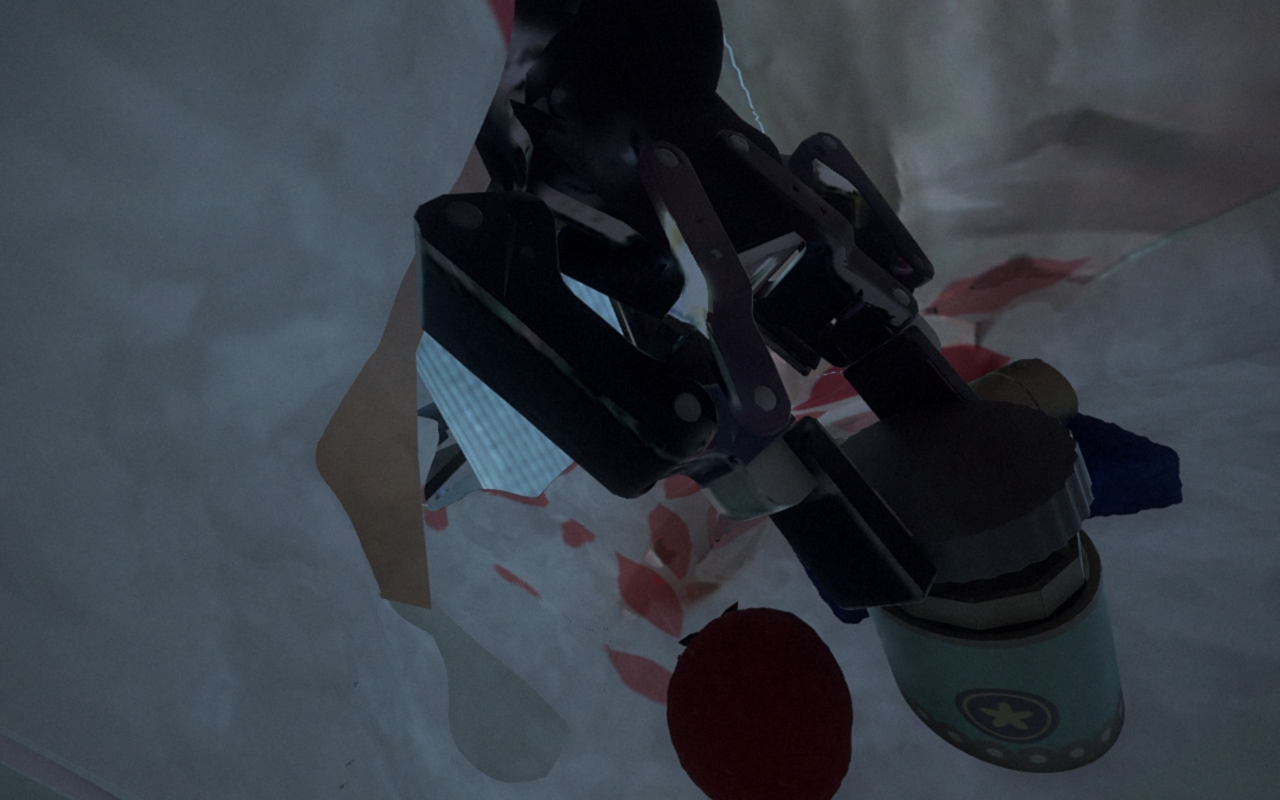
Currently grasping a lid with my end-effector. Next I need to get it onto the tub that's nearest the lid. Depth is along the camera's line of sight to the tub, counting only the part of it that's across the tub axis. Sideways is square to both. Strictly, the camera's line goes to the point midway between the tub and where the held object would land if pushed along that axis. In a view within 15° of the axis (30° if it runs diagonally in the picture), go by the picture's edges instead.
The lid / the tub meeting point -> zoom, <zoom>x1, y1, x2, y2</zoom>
<zoom>710, 320, 1190, 800</zoom>
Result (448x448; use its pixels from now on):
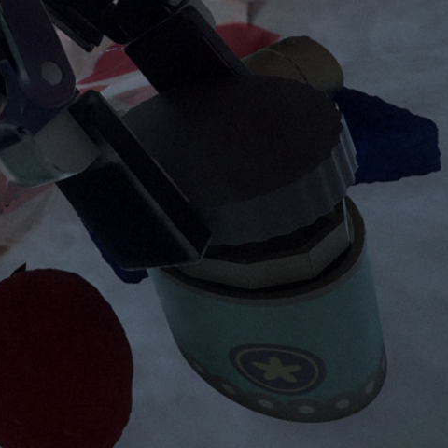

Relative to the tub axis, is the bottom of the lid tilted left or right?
right

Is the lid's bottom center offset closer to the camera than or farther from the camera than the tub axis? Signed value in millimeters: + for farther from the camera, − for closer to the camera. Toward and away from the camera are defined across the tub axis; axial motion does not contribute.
0

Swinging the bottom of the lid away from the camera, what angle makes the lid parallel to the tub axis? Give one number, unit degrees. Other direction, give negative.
+1
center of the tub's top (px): (224, 190)
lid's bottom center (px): (214, 164)
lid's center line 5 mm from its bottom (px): (207, 148)
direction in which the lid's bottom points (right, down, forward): [0.51, 0.83, 0.23]
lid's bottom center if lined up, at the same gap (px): (217, 165)
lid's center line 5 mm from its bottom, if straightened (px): (209, 148)
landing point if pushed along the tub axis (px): (221, 189)
